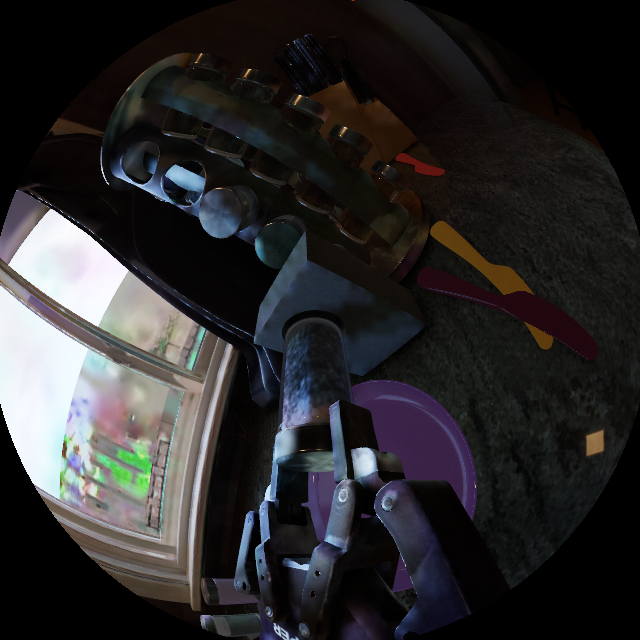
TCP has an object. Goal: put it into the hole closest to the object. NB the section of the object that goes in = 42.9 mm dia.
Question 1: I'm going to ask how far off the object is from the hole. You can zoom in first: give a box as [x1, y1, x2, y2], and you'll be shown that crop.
[180, 220, 460, 500]
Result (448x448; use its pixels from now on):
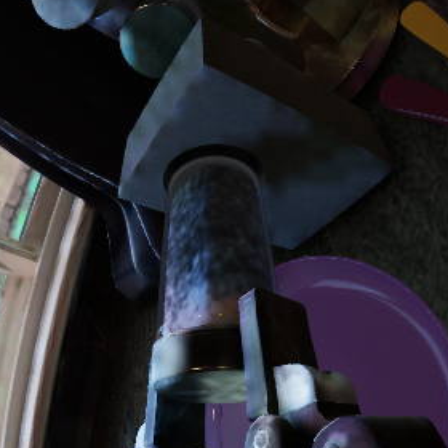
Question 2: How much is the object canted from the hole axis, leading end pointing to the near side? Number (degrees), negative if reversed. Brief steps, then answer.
If it were straight, the object would be seen about 50° from end-on
It's seen about 44° from end-on
Its tail end leans 50 - 44 = 6° to the near side, so its leading end points to the far side
=> -6
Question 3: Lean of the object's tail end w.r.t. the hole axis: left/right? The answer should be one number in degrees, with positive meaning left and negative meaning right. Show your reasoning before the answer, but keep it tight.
Leading end at [214, 188]
50 mm back along its center line: [217, 281]
If it were straight, that would be at [220, 287]
The difference has a component of 2.2 px left
At about 2.66 px/mm, that's 2.2 / 2.66 = 0.8 mm
Its tail end leans asin(0.8 / 50) = 1° that way, so its leading end points right
=> 1
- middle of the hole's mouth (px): [214, 181]
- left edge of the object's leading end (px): [169, 190]
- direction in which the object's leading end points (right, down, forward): [-0.05, -0.63, 0.77]
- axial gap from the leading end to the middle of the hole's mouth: 4.3 mm
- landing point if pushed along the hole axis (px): [213, 181]
